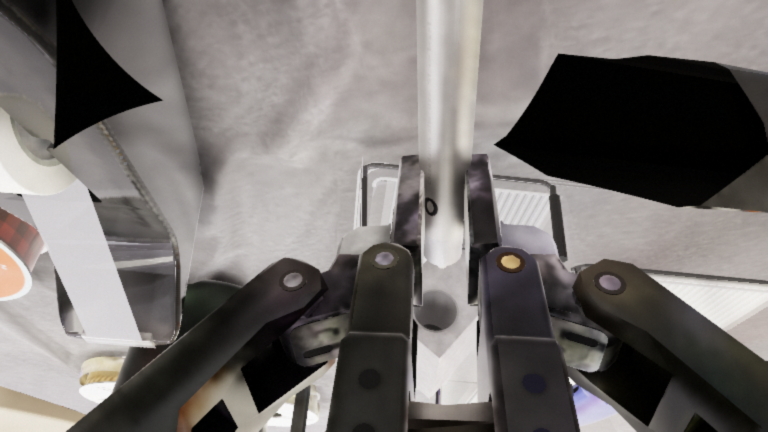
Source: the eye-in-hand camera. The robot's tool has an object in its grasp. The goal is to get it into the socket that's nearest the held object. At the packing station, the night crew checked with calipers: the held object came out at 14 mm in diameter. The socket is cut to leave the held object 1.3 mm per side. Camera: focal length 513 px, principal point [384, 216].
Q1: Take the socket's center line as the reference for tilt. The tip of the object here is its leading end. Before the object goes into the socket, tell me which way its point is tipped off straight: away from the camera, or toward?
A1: Toward
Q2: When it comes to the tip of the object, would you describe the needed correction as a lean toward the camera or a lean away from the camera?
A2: Away
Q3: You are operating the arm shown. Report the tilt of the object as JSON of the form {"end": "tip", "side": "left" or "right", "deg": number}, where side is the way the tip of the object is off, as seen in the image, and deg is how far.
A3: {"end": "tip", "side": "right", "deg": 5}
